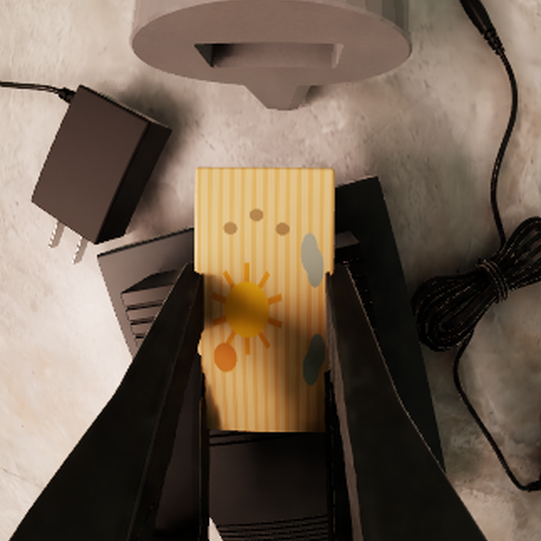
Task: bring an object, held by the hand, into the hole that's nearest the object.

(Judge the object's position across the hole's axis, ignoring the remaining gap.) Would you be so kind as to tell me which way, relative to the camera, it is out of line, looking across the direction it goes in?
Away from the camera
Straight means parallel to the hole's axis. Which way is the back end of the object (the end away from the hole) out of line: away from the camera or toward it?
Toward it
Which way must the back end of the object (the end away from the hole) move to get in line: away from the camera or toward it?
Away from the camera
